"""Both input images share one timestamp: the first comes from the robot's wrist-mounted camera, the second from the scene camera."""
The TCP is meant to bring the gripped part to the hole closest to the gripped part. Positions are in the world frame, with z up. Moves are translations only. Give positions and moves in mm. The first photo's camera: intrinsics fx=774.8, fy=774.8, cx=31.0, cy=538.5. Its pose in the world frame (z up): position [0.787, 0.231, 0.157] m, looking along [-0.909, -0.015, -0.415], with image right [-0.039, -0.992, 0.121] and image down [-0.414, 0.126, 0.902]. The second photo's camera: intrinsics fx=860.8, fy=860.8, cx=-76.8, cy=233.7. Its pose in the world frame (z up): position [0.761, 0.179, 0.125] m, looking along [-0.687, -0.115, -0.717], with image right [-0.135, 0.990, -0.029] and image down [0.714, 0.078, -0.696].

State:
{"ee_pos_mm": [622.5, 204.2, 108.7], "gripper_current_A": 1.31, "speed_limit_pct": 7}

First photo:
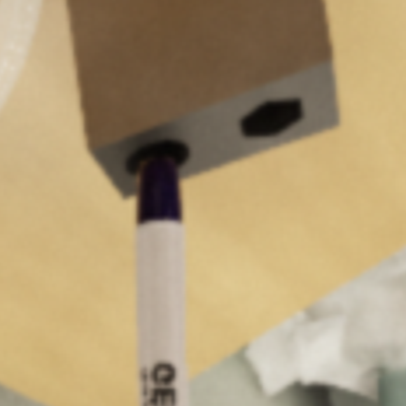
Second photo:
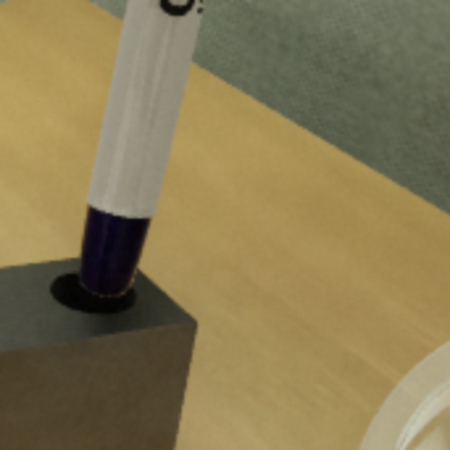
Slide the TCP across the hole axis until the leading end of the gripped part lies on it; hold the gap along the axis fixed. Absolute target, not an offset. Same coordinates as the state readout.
[618.5, 203.3, 107.2]
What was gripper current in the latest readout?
1.31 A
